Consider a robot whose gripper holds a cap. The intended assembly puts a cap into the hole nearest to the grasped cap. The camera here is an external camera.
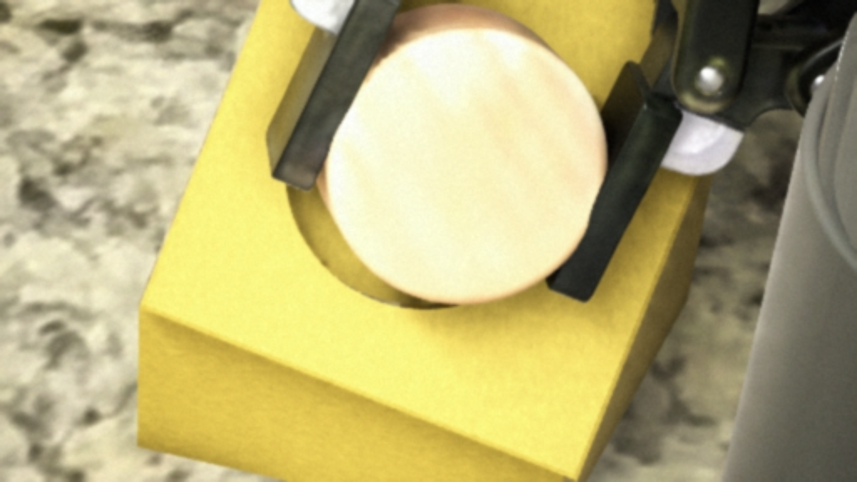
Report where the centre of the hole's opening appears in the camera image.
(426, 168)
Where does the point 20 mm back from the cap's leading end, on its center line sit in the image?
(466, 165)
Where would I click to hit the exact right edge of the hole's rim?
(567, 167)
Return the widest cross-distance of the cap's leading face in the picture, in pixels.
275 px
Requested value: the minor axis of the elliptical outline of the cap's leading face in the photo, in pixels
263 px
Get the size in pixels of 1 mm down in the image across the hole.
5.8
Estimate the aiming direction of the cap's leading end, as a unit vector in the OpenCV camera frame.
[-0.16, -0.25, 0.96]
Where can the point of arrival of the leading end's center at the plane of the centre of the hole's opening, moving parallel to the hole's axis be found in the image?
(442, 137)
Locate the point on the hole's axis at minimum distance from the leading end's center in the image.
(429, 169)
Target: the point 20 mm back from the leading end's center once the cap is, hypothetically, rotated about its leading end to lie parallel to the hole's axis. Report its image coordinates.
(457, 140)
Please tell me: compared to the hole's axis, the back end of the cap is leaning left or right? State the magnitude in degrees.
Right, 4.2°
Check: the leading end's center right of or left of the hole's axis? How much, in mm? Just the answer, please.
Right, 2.8 mm
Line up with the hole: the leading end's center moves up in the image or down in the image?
Down
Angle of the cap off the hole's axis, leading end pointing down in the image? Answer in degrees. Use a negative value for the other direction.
-11.7
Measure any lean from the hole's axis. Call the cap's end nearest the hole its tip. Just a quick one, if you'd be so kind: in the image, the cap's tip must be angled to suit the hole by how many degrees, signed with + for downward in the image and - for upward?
+11.7°
